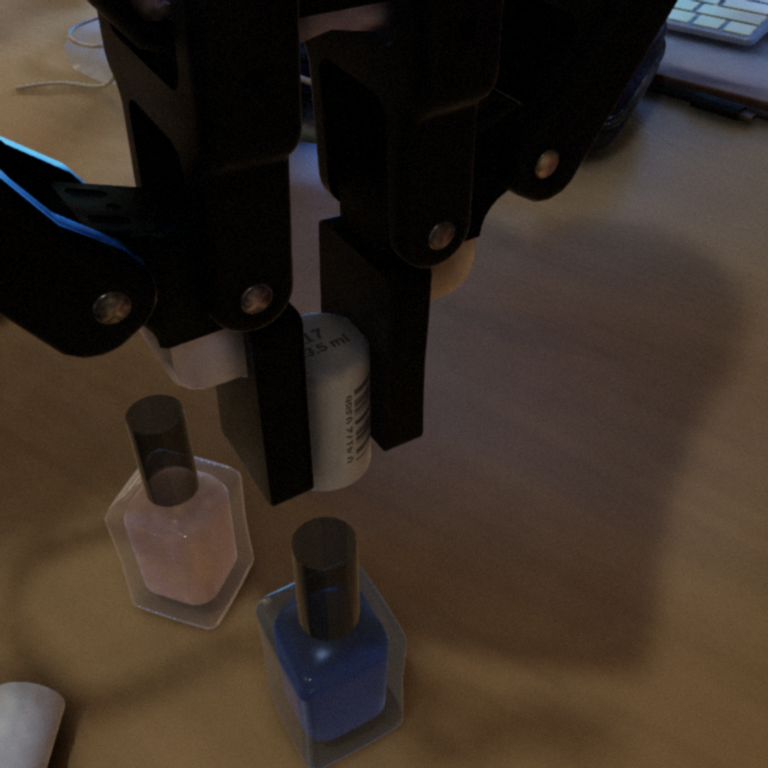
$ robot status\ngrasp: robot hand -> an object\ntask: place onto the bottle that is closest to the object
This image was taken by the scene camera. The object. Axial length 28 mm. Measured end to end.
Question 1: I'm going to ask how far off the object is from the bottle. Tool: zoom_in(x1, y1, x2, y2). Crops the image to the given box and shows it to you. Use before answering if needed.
zoom_in(50, 310, 470, 730)
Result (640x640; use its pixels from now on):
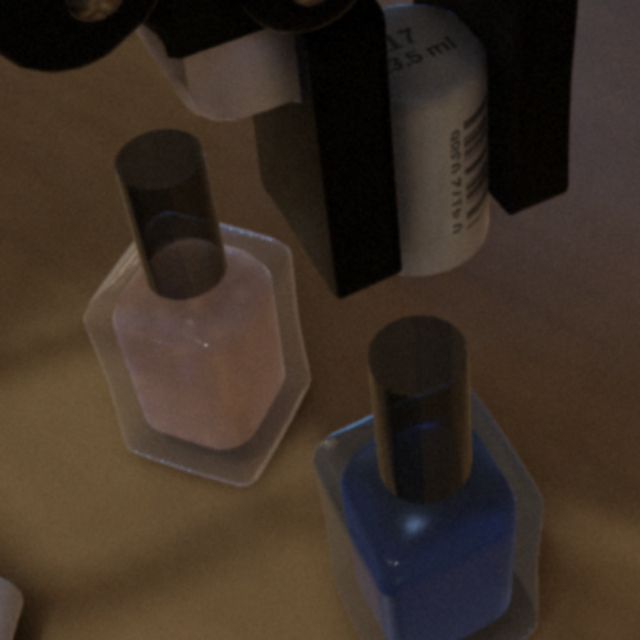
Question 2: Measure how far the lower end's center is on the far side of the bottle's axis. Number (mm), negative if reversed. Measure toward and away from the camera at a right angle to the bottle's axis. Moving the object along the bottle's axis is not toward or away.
4.9
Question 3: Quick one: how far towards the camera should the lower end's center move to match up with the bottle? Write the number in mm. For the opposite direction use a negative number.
4.9
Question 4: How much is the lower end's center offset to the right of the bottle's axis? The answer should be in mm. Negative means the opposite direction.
0.9
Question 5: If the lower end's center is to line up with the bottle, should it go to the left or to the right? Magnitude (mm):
left, 0.9 mm
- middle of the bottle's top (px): (418, 354)
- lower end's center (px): (417, 222)
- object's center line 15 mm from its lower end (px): (413, 133)
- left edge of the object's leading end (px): (346, 227)
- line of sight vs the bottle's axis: 37°
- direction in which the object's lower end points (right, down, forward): [-0.01, 0.73, 0.68]
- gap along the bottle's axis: 19.6 mm
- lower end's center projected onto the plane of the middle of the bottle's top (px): (423, 324)
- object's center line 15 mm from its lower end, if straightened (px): (412, 132)
